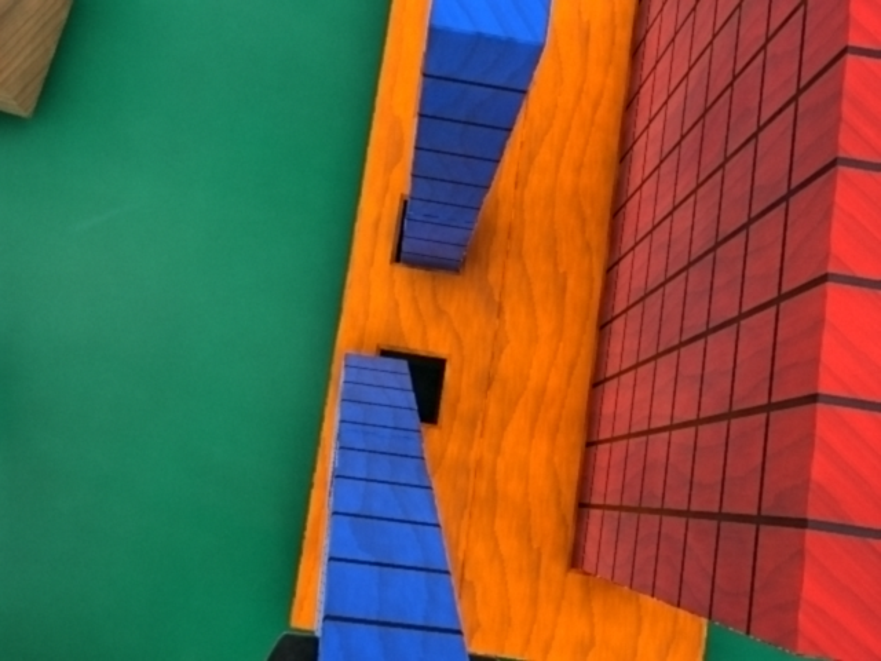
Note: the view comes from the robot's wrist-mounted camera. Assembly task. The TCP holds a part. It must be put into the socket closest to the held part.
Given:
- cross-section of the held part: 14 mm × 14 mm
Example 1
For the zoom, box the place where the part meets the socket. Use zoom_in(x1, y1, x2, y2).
zoom_in(210, 230, 500, 520)
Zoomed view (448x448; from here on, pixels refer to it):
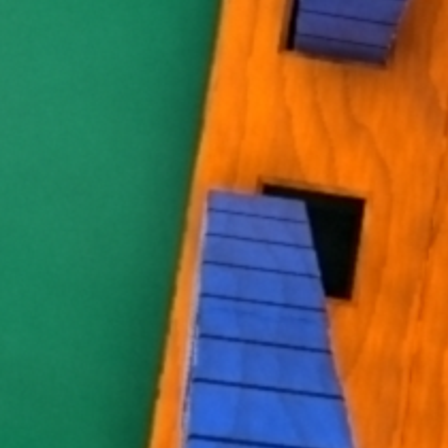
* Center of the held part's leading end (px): (249, 241)
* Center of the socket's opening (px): (307, 241)
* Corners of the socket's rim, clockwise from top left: (260, 178), (370, 194), (354, 304), (243, 287)
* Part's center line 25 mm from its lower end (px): (251, 287)
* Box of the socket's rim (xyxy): [243, 178, 370, 304]
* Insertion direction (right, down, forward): [-0.07, 0.16, 0.99]
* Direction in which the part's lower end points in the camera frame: [-0.08, -0.18, 0.98]

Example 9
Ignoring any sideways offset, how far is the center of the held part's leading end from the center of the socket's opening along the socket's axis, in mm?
Can't tell exactly when looking along the axis: probably 0 to 17 mm. A side view would help.
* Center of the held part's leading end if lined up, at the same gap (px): (308, 238)
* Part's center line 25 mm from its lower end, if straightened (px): (249, 221)

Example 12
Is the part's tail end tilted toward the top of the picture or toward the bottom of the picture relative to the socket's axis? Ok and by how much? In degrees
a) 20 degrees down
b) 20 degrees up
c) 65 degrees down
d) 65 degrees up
a

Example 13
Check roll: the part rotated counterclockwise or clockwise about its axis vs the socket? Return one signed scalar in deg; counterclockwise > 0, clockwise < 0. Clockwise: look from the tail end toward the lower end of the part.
1

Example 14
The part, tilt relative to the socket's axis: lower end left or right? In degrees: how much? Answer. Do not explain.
1 degree left

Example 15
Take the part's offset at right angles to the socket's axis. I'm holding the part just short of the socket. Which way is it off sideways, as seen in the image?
Left.

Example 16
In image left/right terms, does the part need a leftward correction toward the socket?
No

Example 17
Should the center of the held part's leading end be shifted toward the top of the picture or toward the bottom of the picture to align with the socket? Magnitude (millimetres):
0.5 mm up
